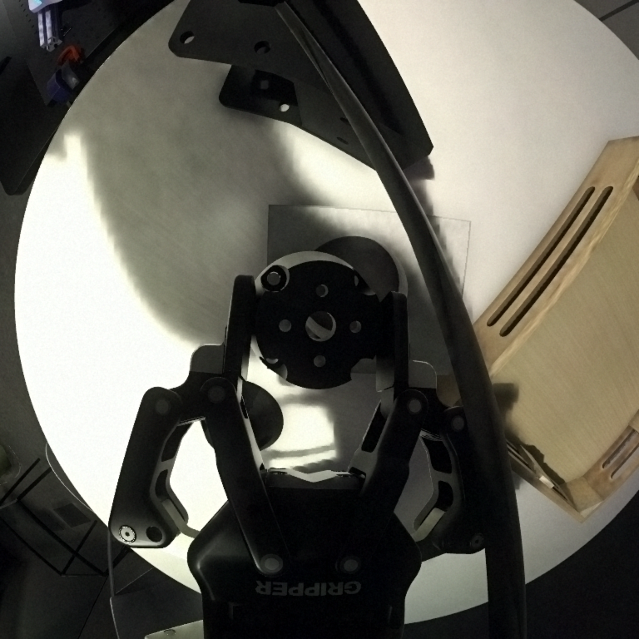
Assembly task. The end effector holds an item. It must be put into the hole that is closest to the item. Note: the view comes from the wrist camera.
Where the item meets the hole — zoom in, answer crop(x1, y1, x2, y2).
crop(180, 140, 460, 420)
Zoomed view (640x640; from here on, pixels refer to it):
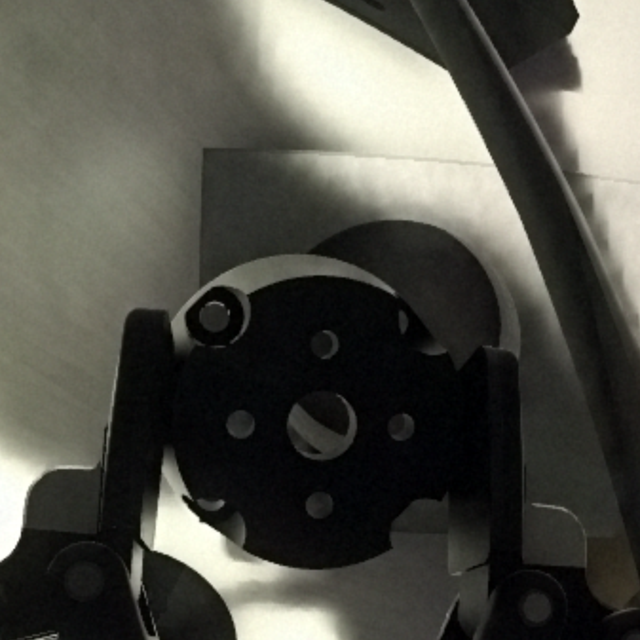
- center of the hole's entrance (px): [394, 350]
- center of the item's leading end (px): [298, 405]
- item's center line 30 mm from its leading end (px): [316, 421]
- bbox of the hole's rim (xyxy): [264, 220, 520, 471]
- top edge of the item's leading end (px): [294, 254]
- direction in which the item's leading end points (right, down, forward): [-0.13, -0.09, 0.99]
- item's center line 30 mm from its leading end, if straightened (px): [292, 456]
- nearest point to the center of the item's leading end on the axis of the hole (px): [407, 382]
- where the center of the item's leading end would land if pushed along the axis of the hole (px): [302, 369]
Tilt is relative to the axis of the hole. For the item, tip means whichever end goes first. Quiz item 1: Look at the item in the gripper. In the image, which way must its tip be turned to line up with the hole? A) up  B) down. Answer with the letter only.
A
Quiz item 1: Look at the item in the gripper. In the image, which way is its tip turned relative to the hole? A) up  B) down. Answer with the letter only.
B
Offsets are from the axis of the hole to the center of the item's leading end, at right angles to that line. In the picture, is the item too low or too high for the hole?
It's too low in the picture.
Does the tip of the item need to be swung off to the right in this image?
Yes.
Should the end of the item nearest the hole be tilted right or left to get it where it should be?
right
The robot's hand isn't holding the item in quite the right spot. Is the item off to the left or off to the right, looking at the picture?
It's off to the left.
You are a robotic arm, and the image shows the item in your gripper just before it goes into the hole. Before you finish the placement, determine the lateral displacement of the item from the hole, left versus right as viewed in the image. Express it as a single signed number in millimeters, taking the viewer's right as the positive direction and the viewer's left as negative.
-22.5 mm
